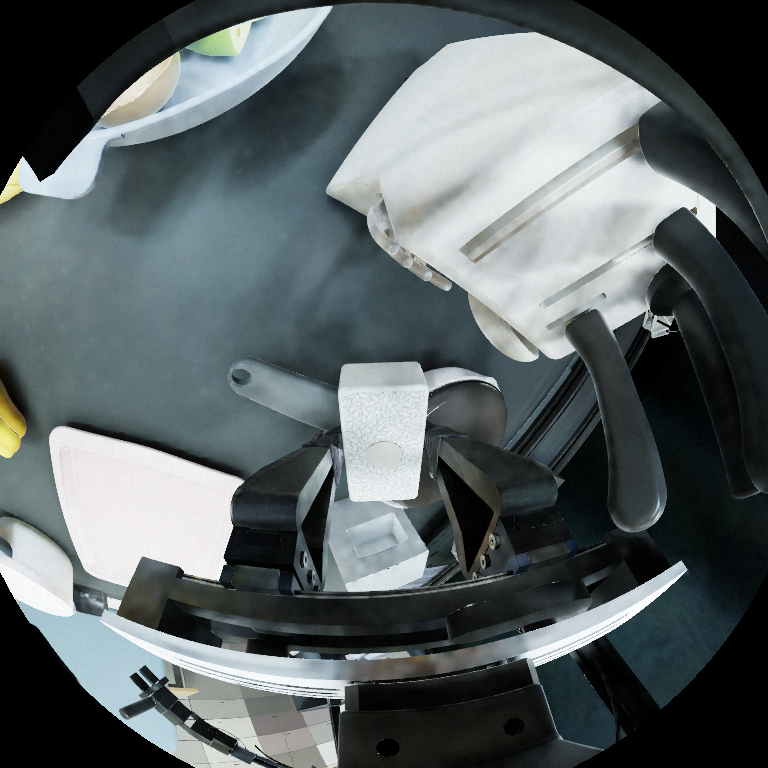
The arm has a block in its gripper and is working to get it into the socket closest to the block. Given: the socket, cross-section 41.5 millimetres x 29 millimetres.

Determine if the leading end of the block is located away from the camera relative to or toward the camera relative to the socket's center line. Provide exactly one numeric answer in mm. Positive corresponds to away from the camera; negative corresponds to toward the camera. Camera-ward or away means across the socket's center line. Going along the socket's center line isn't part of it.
-8.6
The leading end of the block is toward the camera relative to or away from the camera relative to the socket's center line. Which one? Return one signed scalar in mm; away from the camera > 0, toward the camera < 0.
-8.6
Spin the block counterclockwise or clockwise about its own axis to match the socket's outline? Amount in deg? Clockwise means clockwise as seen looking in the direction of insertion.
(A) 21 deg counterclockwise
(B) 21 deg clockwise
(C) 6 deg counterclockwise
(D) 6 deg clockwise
A
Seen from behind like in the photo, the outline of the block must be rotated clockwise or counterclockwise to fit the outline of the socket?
counterclockwise
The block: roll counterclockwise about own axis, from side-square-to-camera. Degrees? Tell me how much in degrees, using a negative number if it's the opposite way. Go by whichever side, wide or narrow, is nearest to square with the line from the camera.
3
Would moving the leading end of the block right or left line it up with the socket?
left
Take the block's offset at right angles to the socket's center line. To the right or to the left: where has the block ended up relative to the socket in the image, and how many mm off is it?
To the right, 5.8 mm
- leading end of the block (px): [382, 485]
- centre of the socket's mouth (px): [377, 534]
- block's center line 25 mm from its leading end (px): [382, 454]
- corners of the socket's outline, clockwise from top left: [345, 529], [393, 511], [409, 539], [358, 559]
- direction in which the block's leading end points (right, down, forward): [0.01, 0.87, 0.50]
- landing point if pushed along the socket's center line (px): [385, 544]
